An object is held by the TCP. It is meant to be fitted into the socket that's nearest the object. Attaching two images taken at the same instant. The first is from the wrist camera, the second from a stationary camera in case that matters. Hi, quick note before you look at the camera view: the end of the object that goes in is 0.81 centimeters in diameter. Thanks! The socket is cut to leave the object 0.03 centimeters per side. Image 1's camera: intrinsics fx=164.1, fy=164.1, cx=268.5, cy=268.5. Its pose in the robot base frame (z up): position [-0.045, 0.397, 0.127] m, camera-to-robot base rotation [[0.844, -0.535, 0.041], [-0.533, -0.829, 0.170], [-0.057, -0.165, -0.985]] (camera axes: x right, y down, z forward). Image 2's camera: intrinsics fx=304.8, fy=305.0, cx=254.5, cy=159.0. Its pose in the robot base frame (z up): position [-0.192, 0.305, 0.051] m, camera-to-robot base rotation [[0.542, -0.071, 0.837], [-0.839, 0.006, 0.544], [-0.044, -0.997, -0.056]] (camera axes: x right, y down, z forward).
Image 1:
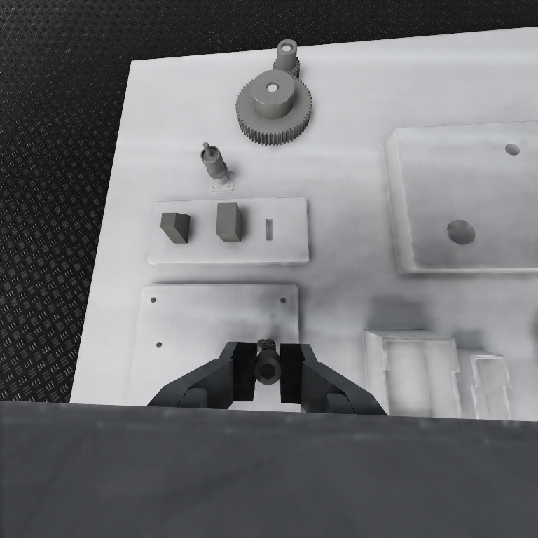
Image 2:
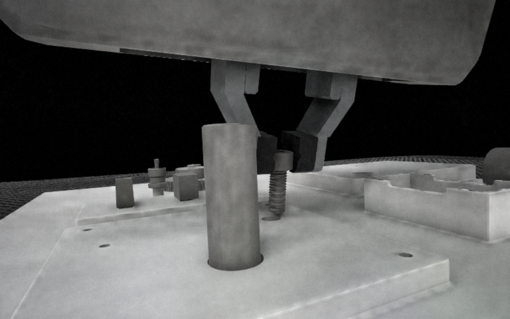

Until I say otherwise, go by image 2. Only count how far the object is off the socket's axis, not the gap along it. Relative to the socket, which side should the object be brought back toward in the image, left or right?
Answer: Left
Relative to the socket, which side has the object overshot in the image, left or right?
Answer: Right
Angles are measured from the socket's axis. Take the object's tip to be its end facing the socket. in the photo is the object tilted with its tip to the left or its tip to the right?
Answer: left
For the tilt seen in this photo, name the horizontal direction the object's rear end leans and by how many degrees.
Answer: Right, 5°
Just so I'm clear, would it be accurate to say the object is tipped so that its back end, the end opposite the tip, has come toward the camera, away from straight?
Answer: Yes
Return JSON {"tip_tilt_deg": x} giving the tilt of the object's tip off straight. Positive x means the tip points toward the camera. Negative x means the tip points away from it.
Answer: {"tip_tilt_deg": -5}
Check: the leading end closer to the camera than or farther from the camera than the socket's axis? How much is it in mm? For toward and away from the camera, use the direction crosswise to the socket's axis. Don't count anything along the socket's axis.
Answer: Farther, 3.3 mm
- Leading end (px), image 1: (269, 345)
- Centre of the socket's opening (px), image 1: (263, 346)
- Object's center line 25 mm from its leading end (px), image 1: (268, 367)
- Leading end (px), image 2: (276, 210)
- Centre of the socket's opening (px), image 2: (270, 218)
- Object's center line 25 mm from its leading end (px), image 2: (279, 158)
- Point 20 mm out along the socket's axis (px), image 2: (269, 175)
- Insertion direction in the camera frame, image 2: [0.04, 1.00, 0.06]
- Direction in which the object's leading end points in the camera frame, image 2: [-0.04, 0.99, 0.15]
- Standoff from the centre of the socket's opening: 2.9 mm
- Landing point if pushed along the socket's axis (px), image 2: (276, 216)
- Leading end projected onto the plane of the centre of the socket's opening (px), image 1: (269, 343)
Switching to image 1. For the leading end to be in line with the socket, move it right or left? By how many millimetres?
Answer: Left, 3.4 mm
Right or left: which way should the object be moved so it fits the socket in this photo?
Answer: left
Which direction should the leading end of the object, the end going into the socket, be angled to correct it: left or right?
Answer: right
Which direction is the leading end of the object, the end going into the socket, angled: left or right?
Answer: left
